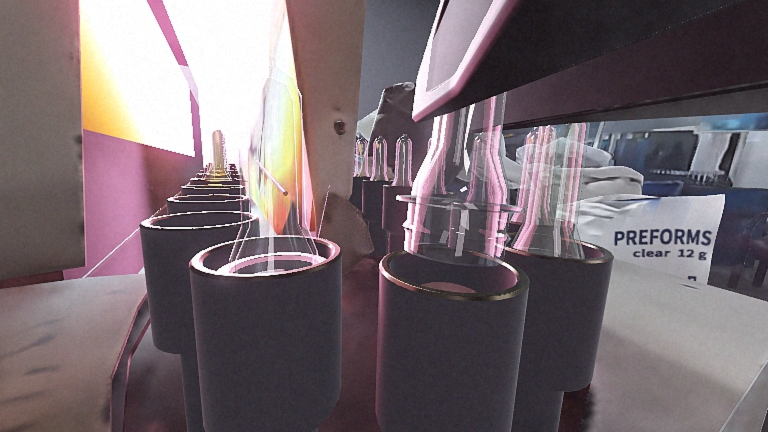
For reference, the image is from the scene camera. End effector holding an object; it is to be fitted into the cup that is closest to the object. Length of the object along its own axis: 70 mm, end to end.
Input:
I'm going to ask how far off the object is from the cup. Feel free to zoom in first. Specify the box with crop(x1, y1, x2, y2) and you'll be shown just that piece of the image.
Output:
crop(300, 50, 620, 370)
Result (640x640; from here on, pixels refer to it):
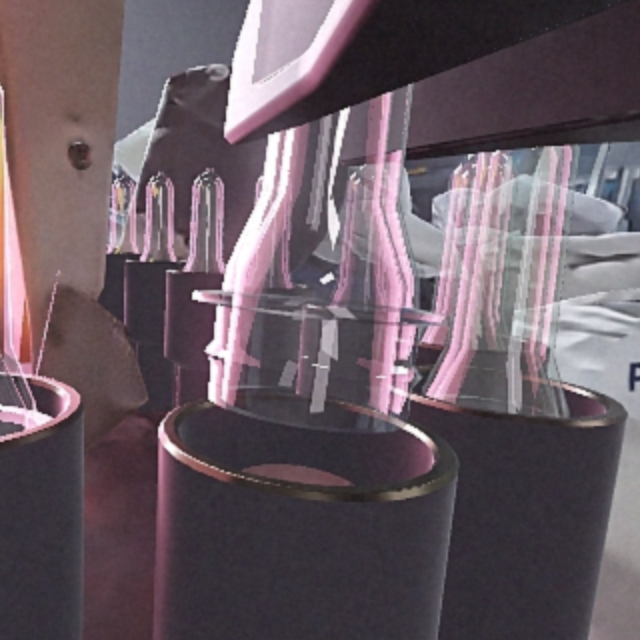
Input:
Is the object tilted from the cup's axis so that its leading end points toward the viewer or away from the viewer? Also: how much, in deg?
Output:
Toward, 4.8 degrees
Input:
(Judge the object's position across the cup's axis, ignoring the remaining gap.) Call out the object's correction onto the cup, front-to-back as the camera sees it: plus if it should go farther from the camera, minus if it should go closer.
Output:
+3 mm
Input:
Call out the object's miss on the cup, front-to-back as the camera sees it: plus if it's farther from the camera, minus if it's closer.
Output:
-3 mm
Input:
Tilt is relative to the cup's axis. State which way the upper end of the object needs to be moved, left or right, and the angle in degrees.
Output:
Left, 2.4 degrees
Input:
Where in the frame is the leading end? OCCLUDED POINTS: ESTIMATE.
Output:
(303, 405)
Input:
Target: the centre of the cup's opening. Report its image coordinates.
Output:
(300, 430)
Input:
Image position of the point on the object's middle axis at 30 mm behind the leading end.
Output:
(330, 172)
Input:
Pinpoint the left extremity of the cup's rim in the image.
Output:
(180, 416)
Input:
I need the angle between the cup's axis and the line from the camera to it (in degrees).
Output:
71.4 degrees
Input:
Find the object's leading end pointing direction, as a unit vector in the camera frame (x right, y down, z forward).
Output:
[-0.09, 0.99, 0.09]
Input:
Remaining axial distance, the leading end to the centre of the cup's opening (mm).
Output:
4 mm
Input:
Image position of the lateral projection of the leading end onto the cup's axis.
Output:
(302, 399)
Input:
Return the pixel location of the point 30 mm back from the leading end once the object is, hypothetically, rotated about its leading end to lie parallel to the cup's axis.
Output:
(320, 168)
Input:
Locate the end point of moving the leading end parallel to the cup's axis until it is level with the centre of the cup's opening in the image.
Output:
(300, 437)
